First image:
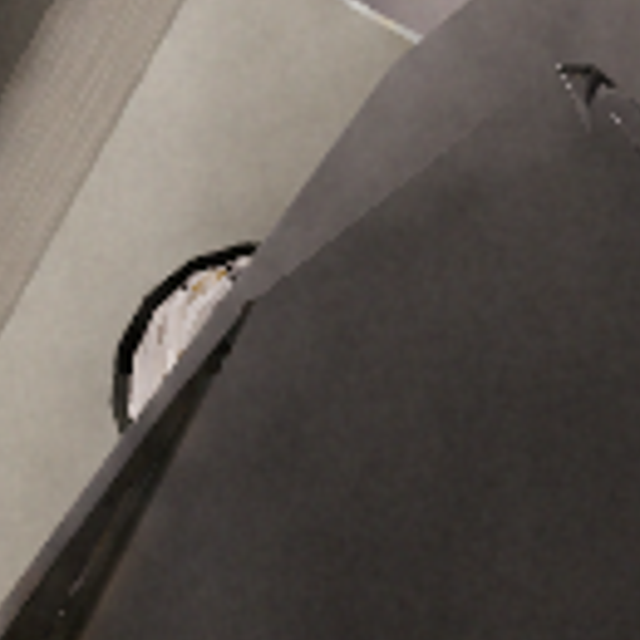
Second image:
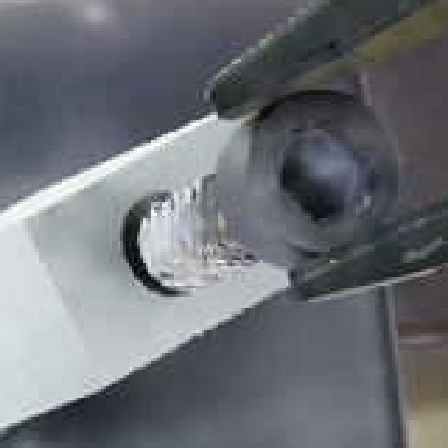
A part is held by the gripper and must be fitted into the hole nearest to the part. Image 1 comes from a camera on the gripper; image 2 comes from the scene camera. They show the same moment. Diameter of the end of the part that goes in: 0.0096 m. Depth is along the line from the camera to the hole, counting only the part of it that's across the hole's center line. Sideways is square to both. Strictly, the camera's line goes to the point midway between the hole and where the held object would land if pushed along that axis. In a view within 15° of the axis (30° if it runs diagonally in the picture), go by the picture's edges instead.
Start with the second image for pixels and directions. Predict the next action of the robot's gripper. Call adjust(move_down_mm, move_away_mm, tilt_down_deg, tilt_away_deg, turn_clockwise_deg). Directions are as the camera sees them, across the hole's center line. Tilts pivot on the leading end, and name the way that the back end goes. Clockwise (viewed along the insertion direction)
adjust(-0.5, 0.0, 1, 14, 0)
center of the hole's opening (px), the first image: (256, 385)
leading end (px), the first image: (253, 390)
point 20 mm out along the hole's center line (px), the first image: (345, 514)
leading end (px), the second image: (182, 243)
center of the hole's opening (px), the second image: (168, 244)
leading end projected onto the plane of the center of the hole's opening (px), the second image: (170, 248)
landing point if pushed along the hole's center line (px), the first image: (245, 377)
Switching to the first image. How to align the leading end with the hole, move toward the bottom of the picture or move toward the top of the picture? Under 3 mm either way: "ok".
ok
